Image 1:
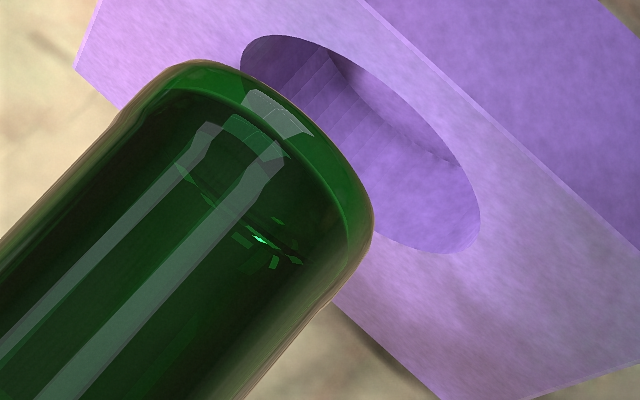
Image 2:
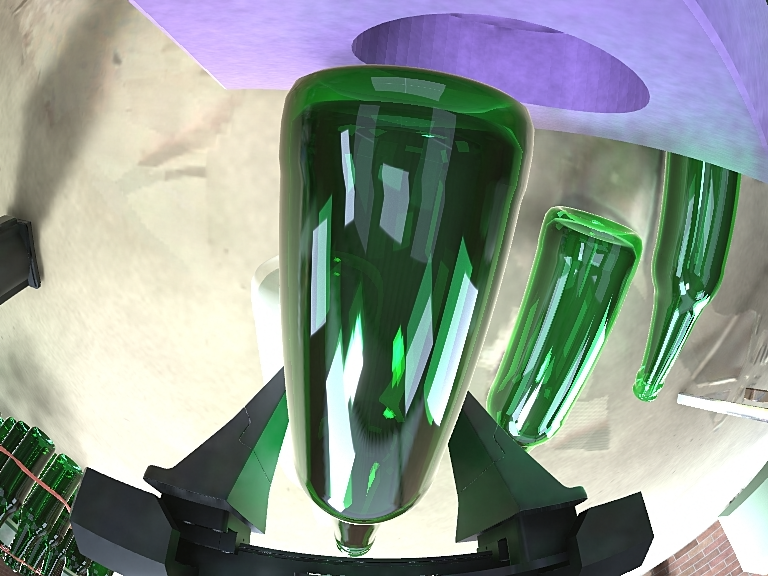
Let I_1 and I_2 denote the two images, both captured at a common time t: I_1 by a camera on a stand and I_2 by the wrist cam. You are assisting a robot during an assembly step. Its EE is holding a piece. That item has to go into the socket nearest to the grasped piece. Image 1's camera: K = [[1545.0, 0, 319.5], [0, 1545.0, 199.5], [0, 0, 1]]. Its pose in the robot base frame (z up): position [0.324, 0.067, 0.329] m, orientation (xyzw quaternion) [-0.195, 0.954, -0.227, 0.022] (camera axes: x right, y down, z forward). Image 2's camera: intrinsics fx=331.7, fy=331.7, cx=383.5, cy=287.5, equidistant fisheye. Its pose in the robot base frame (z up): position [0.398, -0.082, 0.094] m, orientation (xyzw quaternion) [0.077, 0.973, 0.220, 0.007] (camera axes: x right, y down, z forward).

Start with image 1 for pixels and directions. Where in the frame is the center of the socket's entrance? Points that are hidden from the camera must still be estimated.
(356, 148)
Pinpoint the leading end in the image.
(277, 149)
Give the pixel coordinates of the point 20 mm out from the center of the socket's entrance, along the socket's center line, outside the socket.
(302, 209)
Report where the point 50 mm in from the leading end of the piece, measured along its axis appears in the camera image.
(140, 301)
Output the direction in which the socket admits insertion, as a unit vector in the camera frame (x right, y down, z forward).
[0.61, -0.70, 0.38]
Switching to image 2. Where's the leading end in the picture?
(412, 88)
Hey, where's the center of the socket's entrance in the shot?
(500, 73)
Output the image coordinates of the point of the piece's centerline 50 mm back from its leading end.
(390, 262)
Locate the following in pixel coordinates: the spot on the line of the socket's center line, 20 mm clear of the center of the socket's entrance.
(489, 153)
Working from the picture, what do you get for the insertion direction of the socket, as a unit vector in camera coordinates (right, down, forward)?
[0.11, -0.90, -0.42]
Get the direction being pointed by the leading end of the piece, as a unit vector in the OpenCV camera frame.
[0.11, -0.90, -0.43]
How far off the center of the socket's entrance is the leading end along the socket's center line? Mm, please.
5.3 mm
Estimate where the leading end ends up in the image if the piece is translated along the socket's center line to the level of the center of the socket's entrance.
(415, 70)
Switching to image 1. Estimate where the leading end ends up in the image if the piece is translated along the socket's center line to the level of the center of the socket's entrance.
(291, 134)
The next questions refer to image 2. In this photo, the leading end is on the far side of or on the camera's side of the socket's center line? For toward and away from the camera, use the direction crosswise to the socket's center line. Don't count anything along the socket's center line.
far side
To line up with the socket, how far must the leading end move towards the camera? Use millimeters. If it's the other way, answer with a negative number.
10.5
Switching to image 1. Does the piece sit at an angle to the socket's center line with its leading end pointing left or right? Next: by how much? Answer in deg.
0°
